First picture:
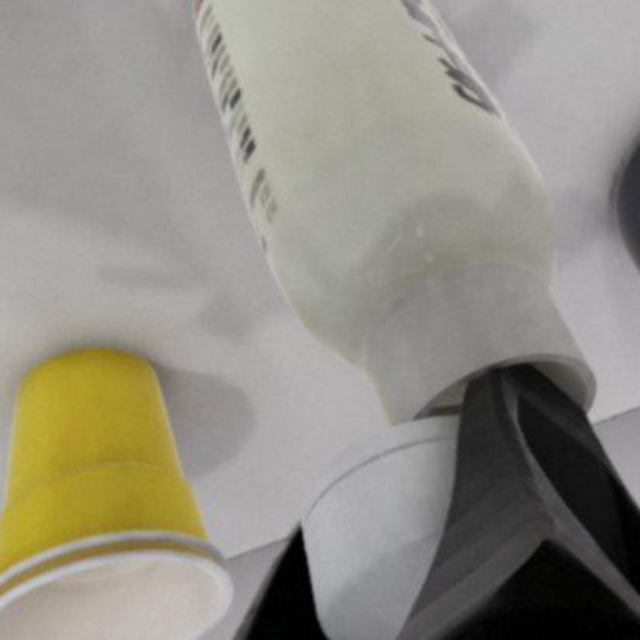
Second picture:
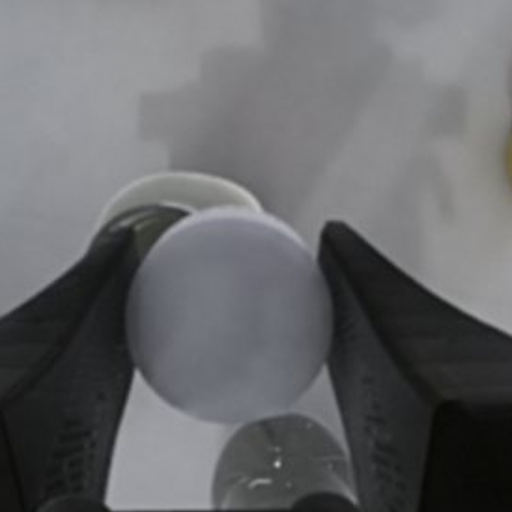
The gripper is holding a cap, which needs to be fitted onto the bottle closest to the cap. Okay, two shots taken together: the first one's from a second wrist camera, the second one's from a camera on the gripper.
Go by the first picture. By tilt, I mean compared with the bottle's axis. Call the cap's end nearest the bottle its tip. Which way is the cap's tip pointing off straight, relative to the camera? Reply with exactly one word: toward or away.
away

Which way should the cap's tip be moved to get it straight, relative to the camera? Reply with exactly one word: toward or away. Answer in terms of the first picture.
toward

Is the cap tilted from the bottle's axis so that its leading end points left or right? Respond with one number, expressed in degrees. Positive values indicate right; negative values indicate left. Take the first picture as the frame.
4

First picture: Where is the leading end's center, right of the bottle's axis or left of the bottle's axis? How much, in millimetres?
left, 15.6 mm

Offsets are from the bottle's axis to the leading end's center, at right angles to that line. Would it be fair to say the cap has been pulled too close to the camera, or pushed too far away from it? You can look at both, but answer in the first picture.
pushed

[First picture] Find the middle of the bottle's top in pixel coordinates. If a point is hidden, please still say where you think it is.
(500, 423)

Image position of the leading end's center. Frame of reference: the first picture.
(422, 494)

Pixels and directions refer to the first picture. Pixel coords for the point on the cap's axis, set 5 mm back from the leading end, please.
(429, 521)

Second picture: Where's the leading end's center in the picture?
(230, 297)

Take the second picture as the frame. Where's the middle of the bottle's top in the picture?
(155, 280)

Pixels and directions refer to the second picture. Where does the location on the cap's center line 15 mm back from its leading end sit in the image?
(229, 319)

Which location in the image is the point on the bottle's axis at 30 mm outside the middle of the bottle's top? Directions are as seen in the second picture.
(125, 304)

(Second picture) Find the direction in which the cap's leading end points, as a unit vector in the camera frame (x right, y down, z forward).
[0.01, -0.05, 1.00]

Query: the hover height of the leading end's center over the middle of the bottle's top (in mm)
2.9 mm

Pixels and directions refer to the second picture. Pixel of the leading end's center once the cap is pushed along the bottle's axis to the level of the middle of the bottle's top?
(231, 295)

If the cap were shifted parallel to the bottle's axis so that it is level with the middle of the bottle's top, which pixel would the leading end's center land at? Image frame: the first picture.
(416, 478)
